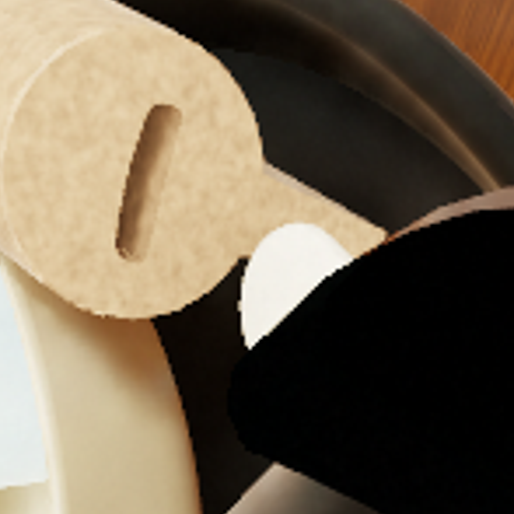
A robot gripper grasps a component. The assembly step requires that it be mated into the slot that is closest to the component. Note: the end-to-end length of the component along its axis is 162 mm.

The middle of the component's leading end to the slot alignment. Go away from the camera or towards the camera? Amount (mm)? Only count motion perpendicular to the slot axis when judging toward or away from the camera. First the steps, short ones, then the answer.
Leading end at (254, 265), slot at (145, 184)
Gap along the axis ≈ 19.1 mm
Pushed straight in, it lands at (182, 218)
Its miss has a component of 49.3 px away from the camera
Scale that way ≈ 6.11 px/mm
Offset = 49.3 / 6.11 = 8.1 mm
Answer: Towards, 8.1 mm
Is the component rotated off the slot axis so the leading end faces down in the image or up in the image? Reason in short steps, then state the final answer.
Leading end at (254, 265)
10 mm back along its center line: (289, 300)
If it were straight, that would be at (295, 292)
The difference has a component of 9.8 px down in the image
At about 6.96 px/mm, that's 9.8 / 6.96 = 1.4 mm
Its rear end leans asin(1.4 / 10) = 8° that way, so its leading end points up in the image
Answer: Up
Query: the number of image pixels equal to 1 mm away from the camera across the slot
6.4
